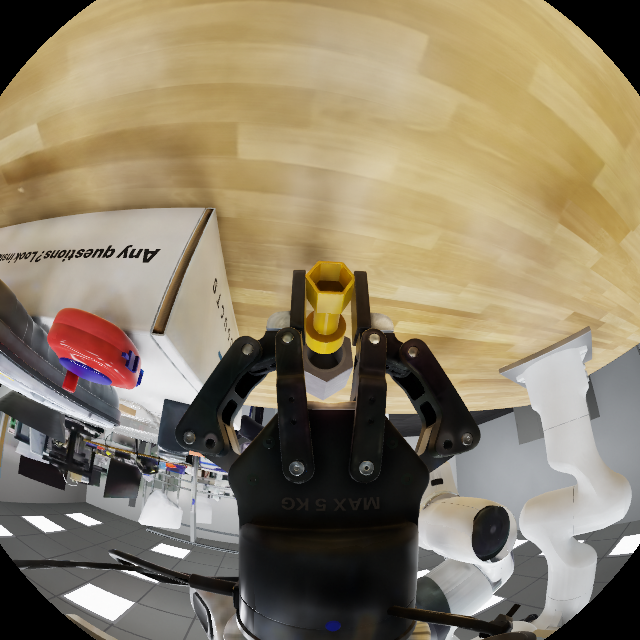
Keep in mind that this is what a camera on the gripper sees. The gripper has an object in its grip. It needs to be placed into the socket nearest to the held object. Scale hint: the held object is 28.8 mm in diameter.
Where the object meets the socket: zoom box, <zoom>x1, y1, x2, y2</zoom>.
<zoom>260, 250, 420, 410</zoom>
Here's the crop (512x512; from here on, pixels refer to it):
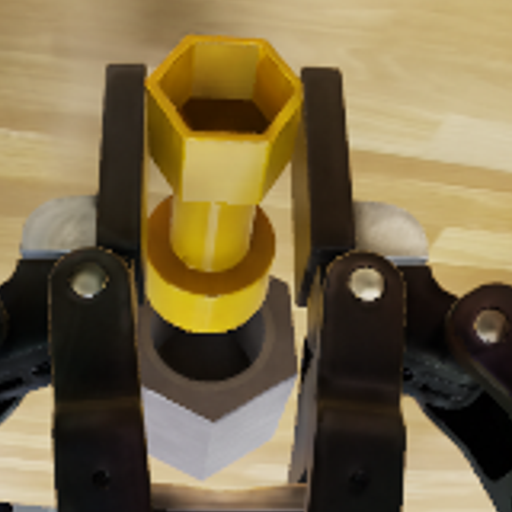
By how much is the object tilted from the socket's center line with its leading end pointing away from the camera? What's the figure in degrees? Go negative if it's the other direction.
-1.7
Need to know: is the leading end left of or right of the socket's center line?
Left
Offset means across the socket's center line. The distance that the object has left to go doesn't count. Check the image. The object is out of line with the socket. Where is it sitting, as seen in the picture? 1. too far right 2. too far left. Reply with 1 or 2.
2
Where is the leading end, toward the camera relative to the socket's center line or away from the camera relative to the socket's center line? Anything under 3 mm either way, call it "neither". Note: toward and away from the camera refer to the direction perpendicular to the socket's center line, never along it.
neither
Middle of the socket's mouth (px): (208, 328)
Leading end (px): (205, 278)
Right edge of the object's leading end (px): (267, 286)
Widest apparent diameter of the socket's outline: 115 px
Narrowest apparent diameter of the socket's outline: 103 px
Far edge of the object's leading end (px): (212, 227)
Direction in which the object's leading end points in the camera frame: [-0.04, 0.56, 0.83]
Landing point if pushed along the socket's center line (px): (199, 329)
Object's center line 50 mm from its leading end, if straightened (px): (221, 147)
